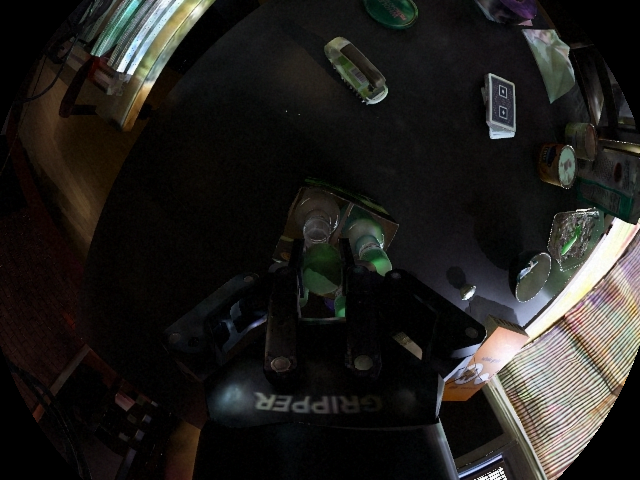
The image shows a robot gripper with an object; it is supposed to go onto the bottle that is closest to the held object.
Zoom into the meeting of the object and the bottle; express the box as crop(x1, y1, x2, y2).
crop(280, 200, 380, 300)
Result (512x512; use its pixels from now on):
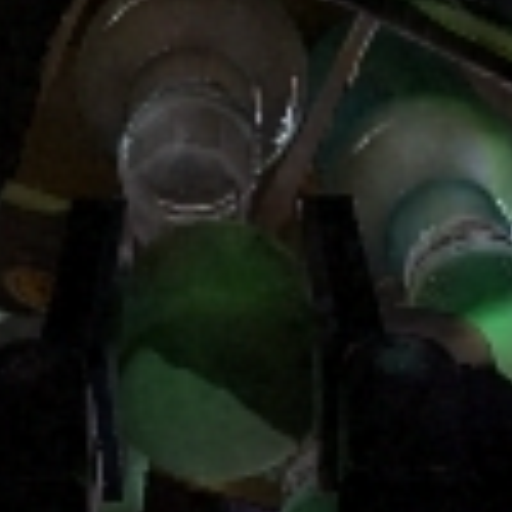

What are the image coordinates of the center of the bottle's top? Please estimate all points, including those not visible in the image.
(186, 203)

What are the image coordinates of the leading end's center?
(215, 301)

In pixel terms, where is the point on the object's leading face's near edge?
(217, 217)

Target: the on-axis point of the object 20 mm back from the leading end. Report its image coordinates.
(215, 388)

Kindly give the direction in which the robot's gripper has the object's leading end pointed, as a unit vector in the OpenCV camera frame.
[0.00, -0.44, 0.90]

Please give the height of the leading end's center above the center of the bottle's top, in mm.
29.4 mm

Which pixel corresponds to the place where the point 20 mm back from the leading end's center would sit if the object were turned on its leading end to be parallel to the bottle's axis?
(216, 377)

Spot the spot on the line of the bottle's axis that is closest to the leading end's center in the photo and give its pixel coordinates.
(182, 287)

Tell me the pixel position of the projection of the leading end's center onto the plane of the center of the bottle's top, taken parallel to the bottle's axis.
(214, 215)

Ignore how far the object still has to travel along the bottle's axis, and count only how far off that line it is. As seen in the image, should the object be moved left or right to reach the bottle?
Left

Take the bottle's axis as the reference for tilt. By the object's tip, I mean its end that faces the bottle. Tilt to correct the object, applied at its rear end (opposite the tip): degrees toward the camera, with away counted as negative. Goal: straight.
4.2°

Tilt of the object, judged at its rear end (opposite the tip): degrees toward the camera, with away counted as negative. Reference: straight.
-4.2°

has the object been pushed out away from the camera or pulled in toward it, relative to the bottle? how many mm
pushed out away from the camera, 1.9 mm
